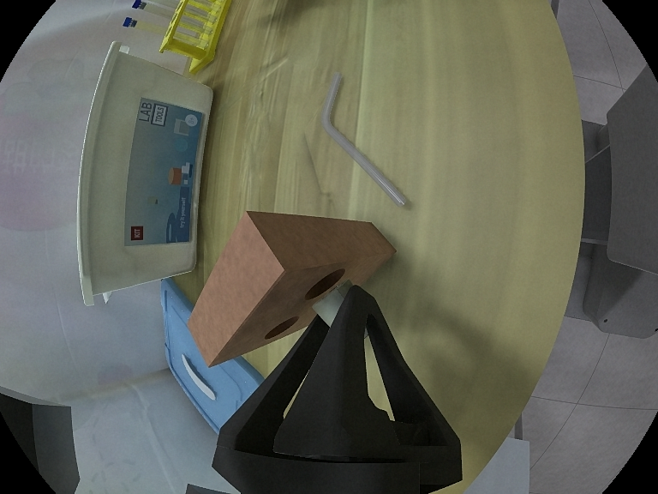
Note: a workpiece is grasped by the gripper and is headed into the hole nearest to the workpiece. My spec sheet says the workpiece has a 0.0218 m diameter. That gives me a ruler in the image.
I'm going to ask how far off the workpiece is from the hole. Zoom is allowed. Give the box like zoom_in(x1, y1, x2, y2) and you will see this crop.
zoom_in(260, 230, 360, 330)
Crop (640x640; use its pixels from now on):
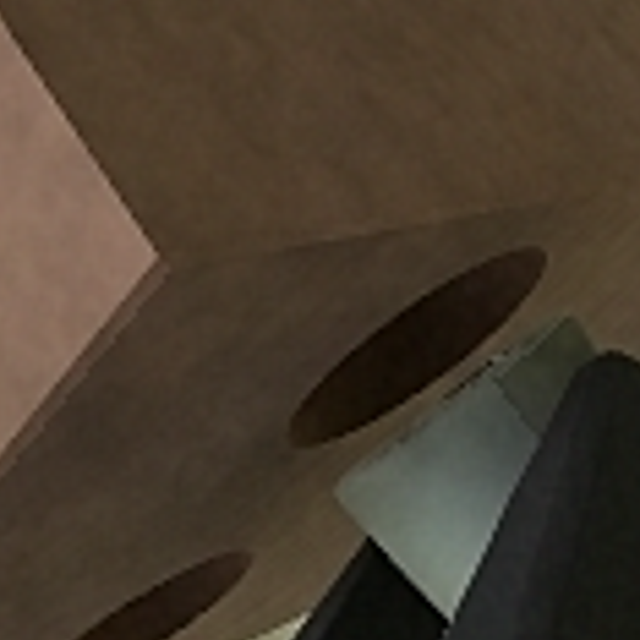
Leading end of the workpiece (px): [448, 396]
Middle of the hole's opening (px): [419, 350]
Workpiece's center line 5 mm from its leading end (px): [490, 450]
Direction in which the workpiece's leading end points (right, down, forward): [-0.61, -0.78, 0.10]
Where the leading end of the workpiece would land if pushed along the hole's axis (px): [411, 347]
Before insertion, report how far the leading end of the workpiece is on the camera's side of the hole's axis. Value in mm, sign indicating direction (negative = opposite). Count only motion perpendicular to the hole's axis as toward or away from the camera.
2.2
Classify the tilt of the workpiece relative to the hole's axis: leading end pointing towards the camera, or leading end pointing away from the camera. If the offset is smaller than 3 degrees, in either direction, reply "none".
Towards
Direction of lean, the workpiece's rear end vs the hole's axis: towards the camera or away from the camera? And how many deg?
Away, 14.1 degrees
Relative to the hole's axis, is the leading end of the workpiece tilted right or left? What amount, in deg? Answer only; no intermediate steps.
Left, 0.9 degrees
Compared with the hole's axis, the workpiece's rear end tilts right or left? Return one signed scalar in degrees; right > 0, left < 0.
0.9
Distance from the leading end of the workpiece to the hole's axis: 2.2 mm
